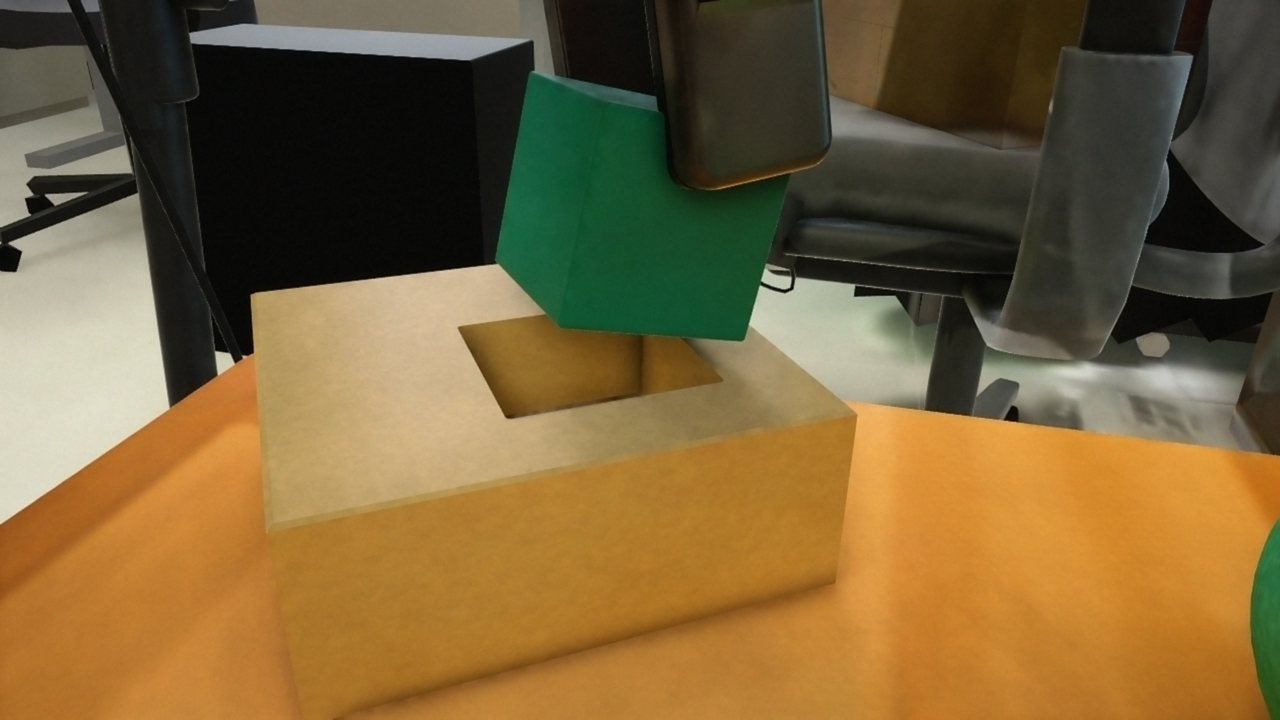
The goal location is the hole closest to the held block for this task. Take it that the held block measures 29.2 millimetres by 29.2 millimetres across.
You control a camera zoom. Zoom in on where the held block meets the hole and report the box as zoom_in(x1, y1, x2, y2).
zoom_in(410, 0, 930, 520)
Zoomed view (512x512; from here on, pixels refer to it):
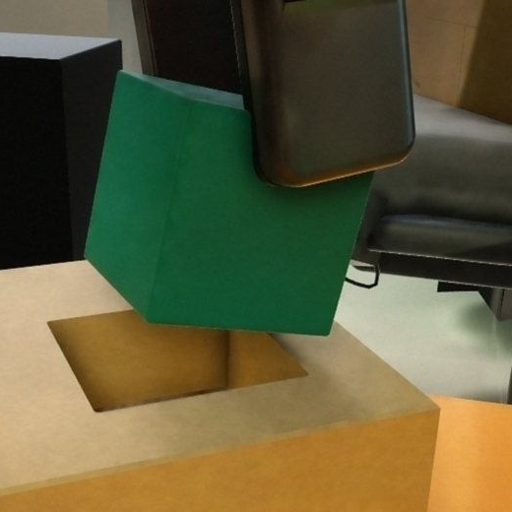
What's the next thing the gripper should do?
Tilt the held block's top 12° left and 6° towards the camera, pivoting on its bottom. Roll it 3° clockwise, as seen from its top. Move the held block 4.8 mm left and 2.5 mm towards the camera. Then push it straight in.
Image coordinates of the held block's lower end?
(201, 296)
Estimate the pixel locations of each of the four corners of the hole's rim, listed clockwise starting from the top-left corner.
(45, 321), (228, 295), (310, 375), (94, 413)
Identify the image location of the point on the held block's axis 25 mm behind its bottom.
(239, 132)
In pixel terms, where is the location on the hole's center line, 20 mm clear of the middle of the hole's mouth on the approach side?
(168, 220)
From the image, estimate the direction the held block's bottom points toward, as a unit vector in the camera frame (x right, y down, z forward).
[-0.22, 0.92, 0.32]
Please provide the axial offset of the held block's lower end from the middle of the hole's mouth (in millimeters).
7.2 mm
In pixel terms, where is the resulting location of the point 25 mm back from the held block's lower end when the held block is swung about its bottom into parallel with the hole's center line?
(202, 131)
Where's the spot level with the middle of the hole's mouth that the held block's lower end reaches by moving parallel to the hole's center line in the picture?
(201, 339)
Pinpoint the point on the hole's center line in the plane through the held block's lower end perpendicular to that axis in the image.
(170, 303)
